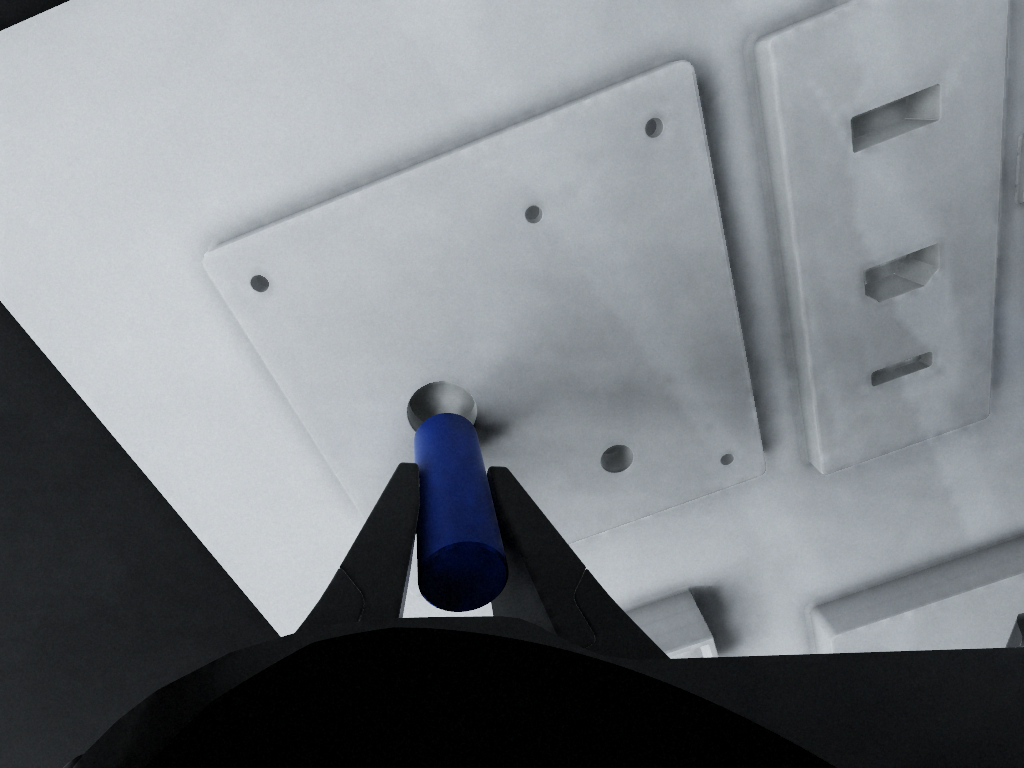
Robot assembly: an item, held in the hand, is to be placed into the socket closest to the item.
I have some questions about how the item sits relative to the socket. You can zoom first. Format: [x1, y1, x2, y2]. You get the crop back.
[300, 360, 600, 660]
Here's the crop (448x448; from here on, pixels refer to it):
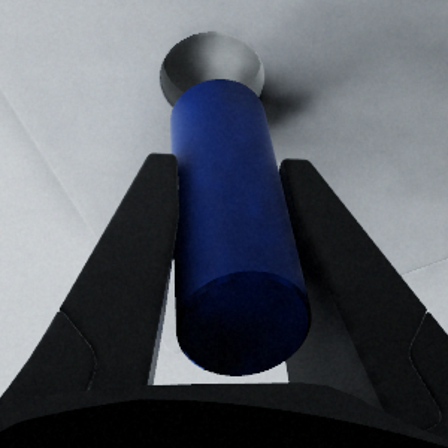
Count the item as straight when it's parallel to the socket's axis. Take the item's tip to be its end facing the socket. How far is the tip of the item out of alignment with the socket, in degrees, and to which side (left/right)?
3.3 degrees, left
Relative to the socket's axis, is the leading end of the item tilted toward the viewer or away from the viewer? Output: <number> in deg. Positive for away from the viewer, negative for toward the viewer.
1.9
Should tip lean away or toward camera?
toward
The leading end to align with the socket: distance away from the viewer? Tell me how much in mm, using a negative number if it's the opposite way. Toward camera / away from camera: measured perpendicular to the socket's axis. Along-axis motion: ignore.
-7
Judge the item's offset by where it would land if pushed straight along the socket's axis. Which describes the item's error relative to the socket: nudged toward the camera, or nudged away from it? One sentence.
It's nudged away from the camera.
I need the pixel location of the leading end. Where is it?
(218, 119)
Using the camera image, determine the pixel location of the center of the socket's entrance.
(212, 78)
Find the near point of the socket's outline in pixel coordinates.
(212, 32)
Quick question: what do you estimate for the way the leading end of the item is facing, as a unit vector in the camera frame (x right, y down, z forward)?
[-0.17, -0.41, 0.90]
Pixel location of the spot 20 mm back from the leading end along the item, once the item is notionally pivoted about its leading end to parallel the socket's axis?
(218, 191)
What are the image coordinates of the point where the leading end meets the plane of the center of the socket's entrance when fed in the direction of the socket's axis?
(217, 112)
